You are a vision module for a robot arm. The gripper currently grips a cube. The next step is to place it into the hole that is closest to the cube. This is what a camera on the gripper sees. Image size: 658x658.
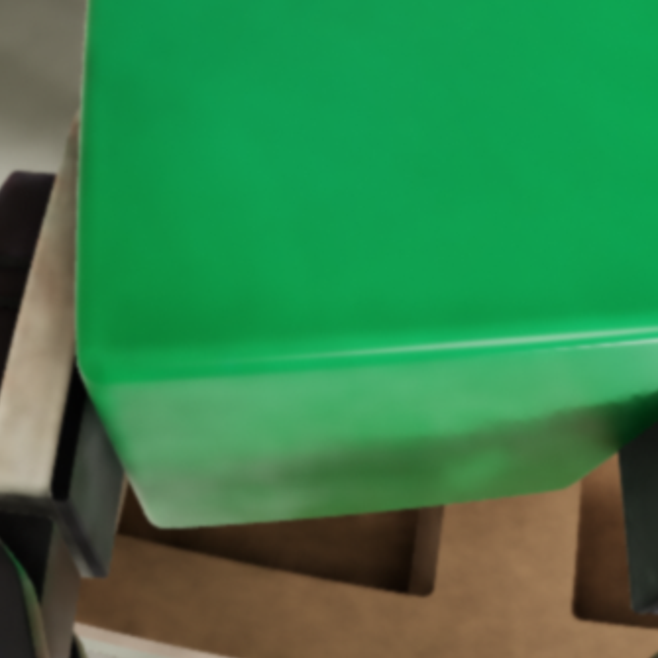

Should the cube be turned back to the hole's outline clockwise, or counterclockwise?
clockwise

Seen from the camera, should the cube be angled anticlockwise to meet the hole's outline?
No

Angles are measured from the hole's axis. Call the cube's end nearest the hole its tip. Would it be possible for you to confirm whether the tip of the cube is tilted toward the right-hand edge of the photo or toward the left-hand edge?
It is tilted toward the right-hand edge.

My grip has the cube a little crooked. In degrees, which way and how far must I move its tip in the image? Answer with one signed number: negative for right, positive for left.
3°

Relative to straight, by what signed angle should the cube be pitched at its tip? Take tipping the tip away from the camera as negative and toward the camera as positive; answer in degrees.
+3°

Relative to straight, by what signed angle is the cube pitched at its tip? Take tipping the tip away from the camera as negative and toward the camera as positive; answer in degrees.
-3°

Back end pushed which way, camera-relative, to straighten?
Away from the camera.

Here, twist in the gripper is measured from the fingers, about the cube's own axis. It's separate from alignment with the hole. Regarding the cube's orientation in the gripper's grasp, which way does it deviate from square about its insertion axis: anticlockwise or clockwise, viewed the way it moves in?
Anticlockwise
